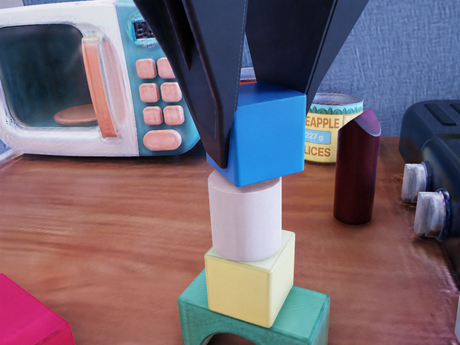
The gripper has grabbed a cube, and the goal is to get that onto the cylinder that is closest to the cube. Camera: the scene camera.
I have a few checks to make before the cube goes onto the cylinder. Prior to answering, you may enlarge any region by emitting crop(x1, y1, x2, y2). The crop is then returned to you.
crop(170, 30, 350, 210)
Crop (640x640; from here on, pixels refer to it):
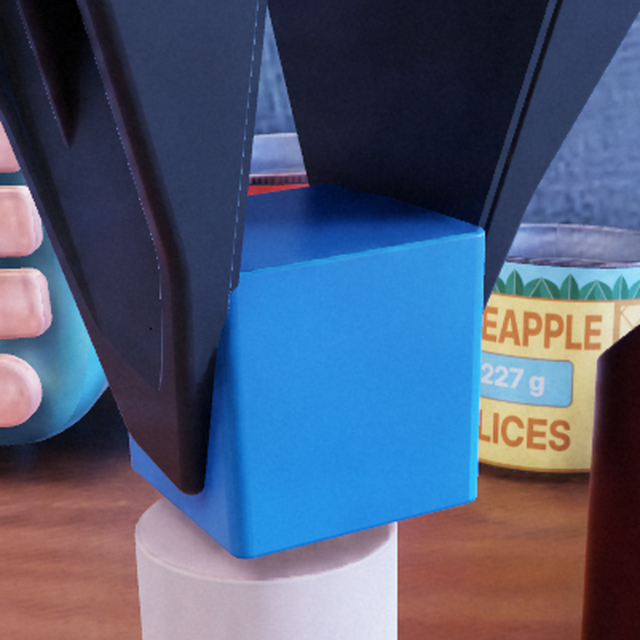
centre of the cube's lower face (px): [298, 483]
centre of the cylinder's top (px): [265, 521]
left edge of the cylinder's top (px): [133, 525]
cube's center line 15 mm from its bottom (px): [295, 353]
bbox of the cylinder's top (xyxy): [134, 471, 396, 579]
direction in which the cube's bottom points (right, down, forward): [0.05, 0.91, 0.41]
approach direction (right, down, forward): [0.05, 0.92, 0.40]
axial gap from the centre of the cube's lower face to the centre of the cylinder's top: 3.0 mm
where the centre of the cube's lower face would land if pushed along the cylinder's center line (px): [299, 508]
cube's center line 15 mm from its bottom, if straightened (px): [295, 352]

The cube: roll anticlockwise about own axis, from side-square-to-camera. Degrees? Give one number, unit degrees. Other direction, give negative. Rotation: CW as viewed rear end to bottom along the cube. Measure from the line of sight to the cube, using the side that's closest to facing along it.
+27.4

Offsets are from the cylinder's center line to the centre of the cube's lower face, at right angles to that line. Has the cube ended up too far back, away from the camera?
Yes

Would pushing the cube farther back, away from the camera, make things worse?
Yes

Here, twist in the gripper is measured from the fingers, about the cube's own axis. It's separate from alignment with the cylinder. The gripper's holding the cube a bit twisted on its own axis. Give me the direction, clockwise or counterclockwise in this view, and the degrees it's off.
Clockwise, 8.6°

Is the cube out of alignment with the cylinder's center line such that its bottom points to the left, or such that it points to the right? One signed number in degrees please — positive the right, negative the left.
+0.1
